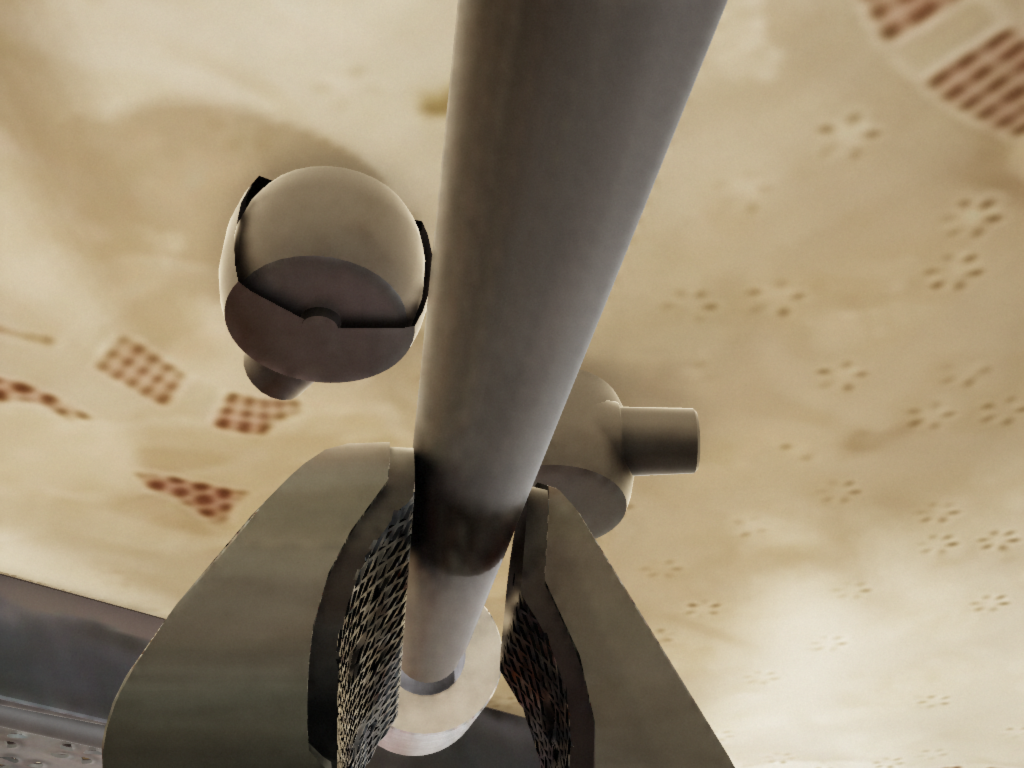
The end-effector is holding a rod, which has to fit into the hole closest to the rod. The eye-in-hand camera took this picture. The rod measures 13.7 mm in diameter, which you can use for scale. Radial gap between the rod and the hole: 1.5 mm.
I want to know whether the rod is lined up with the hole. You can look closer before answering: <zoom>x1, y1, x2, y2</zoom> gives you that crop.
<zoom>290, 568, 490, 768</zoom>
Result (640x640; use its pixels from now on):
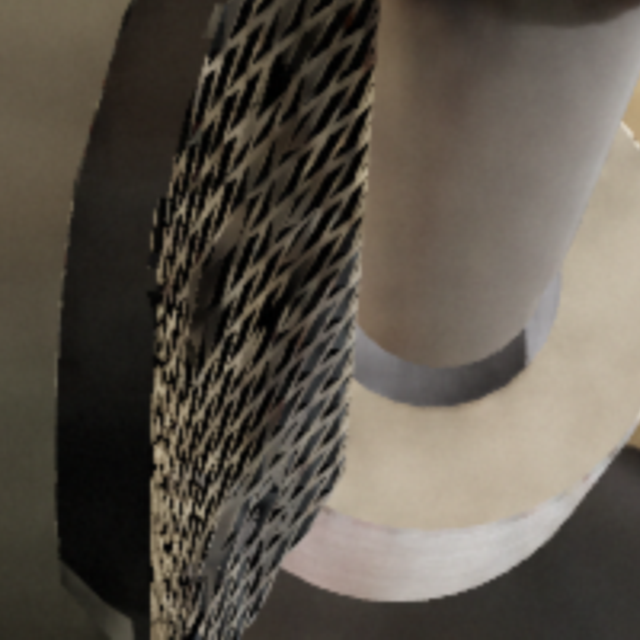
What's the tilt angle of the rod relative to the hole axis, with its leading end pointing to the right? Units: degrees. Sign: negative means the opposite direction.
1
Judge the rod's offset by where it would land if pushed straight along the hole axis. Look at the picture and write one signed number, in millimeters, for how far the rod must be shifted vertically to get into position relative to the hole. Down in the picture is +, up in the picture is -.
-2.5 mm
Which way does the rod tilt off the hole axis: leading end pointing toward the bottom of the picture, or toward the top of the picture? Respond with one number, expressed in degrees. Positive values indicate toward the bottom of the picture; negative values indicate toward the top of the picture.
1
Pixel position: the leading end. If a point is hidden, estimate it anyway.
(442, 261)
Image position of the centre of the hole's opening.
(434, 277)
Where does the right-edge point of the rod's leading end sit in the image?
(548, 263)
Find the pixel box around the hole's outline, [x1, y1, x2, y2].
[306, 149, 561, 407]
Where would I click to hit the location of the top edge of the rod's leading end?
(445, 155)
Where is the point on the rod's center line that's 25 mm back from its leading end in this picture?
(463, 173)
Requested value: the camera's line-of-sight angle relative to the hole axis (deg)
10°
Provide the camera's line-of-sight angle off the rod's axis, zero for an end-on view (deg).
11°
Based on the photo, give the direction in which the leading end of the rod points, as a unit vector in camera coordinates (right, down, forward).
[-0.11, 0.40, 0.91]
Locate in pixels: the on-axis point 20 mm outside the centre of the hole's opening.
(454, 218)
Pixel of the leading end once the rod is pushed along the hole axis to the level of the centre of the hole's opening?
(423, 316)
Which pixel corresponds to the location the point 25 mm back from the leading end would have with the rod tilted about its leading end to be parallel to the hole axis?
(470, 177)
